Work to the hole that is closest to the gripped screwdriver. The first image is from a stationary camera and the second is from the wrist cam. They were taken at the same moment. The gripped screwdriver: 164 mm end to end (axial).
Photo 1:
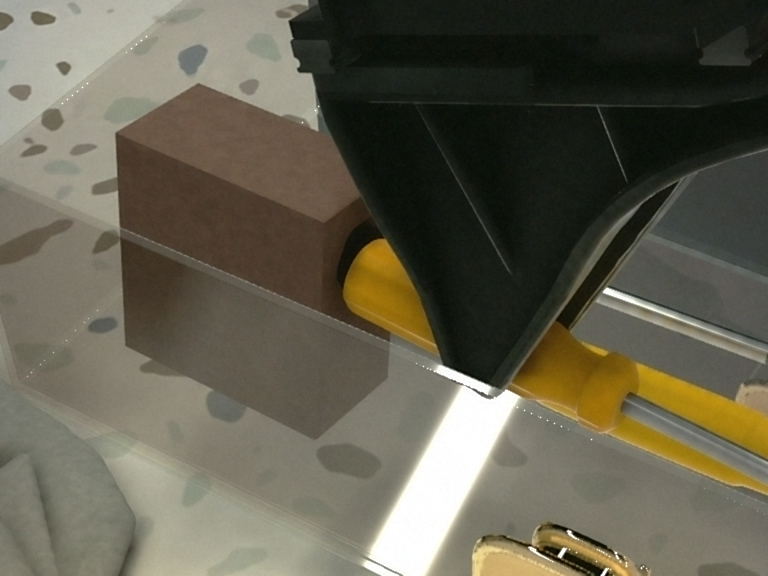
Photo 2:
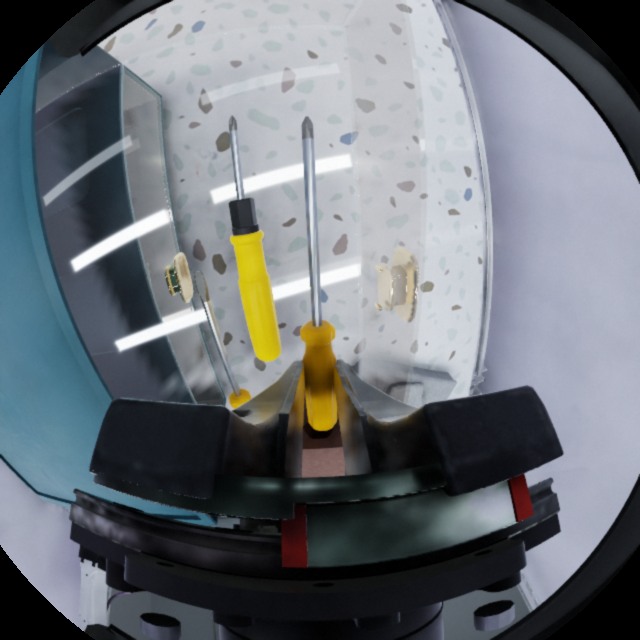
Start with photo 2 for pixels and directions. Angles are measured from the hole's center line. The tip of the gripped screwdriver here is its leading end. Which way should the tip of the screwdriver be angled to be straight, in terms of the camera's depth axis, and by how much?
Away from the camera, 3°

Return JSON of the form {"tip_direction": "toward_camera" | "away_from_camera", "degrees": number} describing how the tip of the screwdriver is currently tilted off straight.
{"tip_direction": "toward_camera", "degrees": 3}

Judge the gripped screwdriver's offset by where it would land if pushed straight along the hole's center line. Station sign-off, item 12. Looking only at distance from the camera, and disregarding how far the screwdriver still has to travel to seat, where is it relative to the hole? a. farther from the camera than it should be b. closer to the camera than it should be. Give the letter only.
a

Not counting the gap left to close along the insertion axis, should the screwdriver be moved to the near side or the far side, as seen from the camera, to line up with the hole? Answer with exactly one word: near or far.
near

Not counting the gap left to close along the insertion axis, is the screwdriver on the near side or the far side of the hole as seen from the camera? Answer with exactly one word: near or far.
far

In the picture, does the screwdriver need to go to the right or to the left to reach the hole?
It needs to go to the left.
